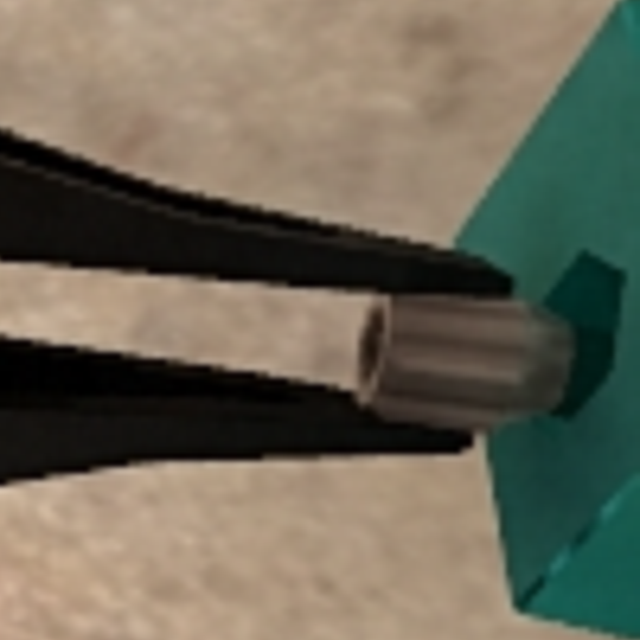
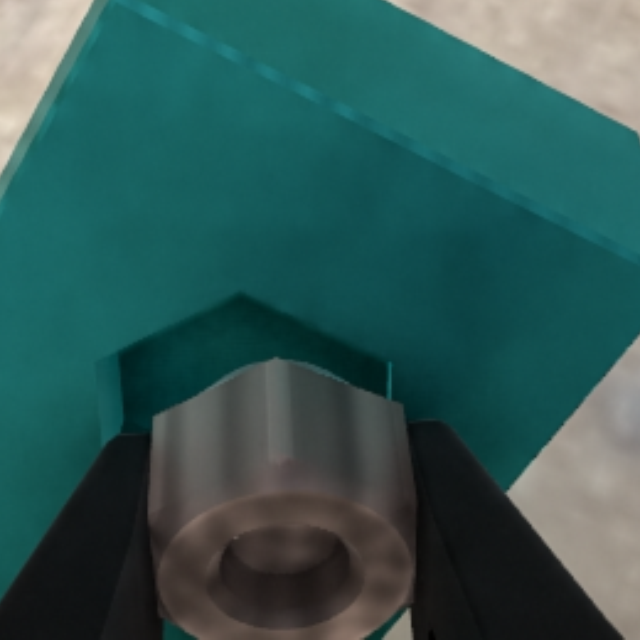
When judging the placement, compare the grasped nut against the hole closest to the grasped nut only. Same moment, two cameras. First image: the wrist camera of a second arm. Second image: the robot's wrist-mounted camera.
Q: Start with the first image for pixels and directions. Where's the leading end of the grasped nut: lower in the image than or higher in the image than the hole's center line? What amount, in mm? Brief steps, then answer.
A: Leading end at (555, 366), hole at (567, 344)
Gap along the axis ≈ 0.8 mm
Pushed straight in, it lands at (565, 367)
Its miss has a component of 23.9 px down in the image
Scale that way ≈ 7.38 px/mm
Offset = 23.9 / 7.38 = 3.2 mm
=> Lower, 3.2 mm
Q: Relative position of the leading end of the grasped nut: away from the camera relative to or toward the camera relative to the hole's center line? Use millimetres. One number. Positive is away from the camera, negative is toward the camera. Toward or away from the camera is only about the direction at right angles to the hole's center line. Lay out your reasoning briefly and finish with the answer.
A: The first image: leading end at (555, 366), hole at (567, 344)
The second image: leading end at (278, 418), hole at (244, 430)
Let g be the gap along the axis, d the offset away from the first image's camera, and s the offset downward in the first image
s ≈ 3.2 mm
In the first image it looks 0.4 mm out along the axis: 0.96 g + 0.27 d = 0.4
In the second image it looks -1.2 mm out along the axis: 0.67 g + 0.7 d - 0.23 s = -1.2
Solving: g = 0.8 mm, d = -1.5 mm
=> -1.5
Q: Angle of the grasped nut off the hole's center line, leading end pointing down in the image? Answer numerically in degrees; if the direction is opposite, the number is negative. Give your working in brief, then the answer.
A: Leading end at (555, 366)
10 mm back along its center line: (435, 351)
If it were straight, that would be at (438, 347)
The difference has a component of 5.3 px down in the image
At about 7.1 px/mm, that's 5.3 / 7.1 = 0.7 mm
Its rear end leans asin(0.7 / 10) = 4° that way, so its leading end points up in the image
=> -4
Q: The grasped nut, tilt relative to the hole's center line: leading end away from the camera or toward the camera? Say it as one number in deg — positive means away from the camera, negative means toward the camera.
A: -5
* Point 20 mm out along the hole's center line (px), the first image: (340, 308)
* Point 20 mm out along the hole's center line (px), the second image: (221, 628)
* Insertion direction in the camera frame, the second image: [0.05, -0.45, 0.89]
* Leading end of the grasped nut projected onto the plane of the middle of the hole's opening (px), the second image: (278, 412)
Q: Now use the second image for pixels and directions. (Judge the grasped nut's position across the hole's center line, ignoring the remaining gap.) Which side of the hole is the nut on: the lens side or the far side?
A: the lens side
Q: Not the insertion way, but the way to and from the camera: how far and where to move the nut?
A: 2.3 mm farther from the camera
